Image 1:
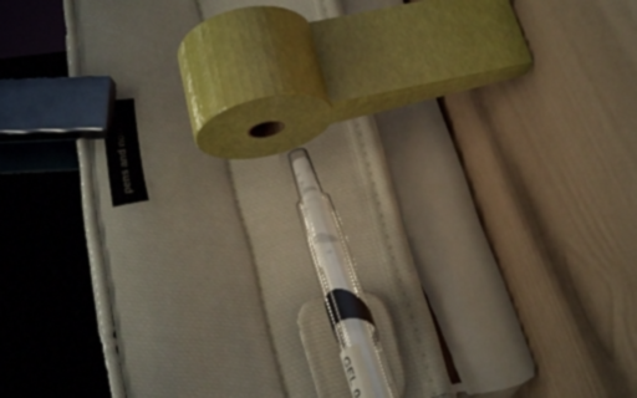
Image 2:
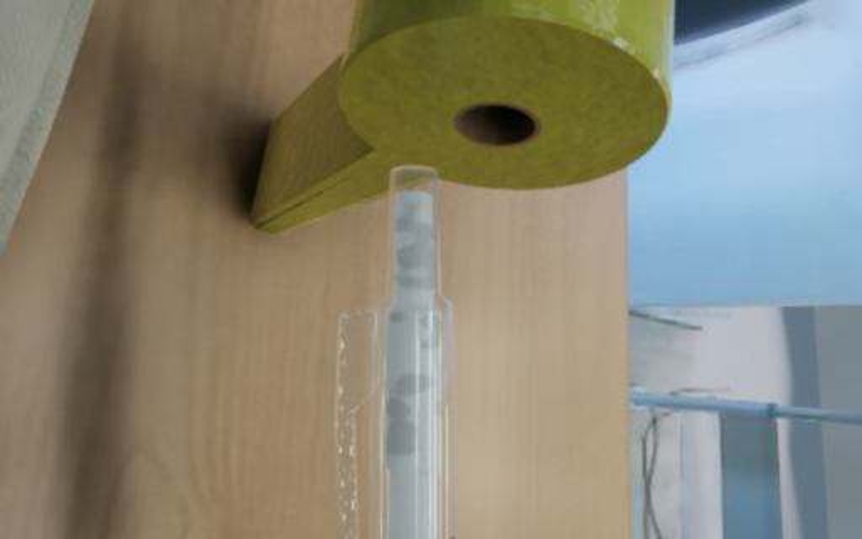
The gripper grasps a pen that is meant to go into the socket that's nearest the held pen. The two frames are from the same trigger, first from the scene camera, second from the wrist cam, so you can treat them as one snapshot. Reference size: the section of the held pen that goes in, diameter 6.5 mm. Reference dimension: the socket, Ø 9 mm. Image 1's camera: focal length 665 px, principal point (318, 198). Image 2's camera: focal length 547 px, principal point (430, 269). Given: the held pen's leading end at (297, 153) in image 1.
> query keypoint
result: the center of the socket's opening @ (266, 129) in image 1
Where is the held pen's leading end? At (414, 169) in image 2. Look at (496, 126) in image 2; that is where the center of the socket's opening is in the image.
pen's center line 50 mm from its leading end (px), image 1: (351, 321)
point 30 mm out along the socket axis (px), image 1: (291, 235)
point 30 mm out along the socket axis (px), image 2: (468, 382)
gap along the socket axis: 6.0 mm
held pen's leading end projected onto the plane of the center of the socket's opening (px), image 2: (420, 123)
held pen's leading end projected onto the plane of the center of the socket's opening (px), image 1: (292, 133)

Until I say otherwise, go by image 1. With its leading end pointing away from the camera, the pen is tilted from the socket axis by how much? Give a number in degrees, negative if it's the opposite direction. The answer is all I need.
12

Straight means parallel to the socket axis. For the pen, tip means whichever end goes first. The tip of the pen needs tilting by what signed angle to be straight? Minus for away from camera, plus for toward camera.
+12°

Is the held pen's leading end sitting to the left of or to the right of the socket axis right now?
right

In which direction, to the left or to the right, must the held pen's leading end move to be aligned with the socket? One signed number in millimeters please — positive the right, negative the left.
-6.7

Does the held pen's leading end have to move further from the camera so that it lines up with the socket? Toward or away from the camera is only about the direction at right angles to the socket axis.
no

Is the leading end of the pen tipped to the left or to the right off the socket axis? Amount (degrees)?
left, 3 degrees

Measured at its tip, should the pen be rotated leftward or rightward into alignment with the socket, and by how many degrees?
Rightward, 3°

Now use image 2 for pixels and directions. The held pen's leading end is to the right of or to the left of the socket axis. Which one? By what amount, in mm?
left, 9.1 mm

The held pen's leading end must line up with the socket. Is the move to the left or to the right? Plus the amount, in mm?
right, 9.1 mm
